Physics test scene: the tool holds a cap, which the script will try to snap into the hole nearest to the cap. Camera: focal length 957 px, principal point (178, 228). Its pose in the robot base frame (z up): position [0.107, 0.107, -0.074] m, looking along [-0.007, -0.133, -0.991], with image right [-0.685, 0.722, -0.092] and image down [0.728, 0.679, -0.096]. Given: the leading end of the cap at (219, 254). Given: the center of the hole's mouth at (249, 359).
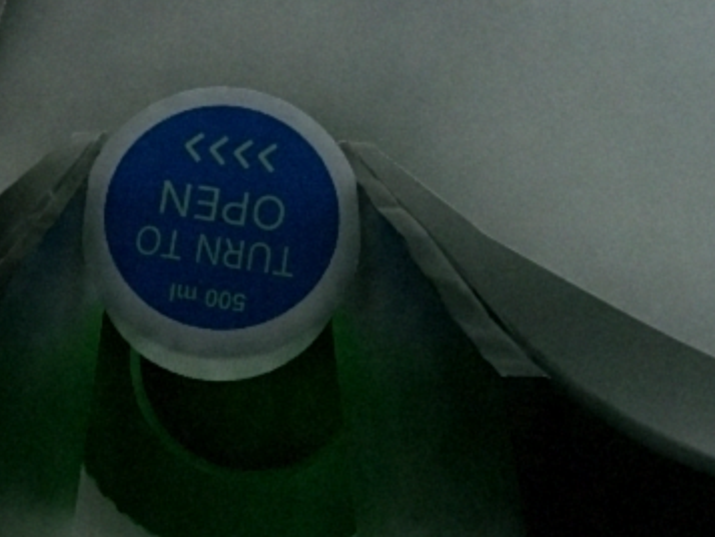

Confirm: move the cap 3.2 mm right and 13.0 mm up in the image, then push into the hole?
Not yet. That move goes the wrong way. Tilt the cap's tail end 3.6° left and 10.8° down in the image, pivoting on its leading end. Move the cap 3.2 mm right and 13.0 mm down in the image. Then guide it straight in.

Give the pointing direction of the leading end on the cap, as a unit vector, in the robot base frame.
[0.18, 0.08, -0.98]

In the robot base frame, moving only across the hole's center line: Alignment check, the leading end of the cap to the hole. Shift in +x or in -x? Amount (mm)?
+x, 7.2 mm

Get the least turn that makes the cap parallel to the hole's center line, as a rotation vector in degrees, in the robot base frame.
[-5, 10, 0]

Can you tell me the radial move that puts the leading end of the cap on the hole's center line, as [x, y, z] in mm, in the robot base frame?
[7.2, 11.3, 0.0]
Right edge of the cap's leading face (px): (346, 255)
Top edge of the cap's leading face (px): (218, 136)

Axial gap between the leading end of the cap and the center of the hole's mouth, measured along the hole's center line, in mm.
Unclear from nearly end-on: roughly 11 to 24 mm. A look from the side would help.
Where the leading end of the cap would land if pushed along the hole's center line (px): (224, 261)
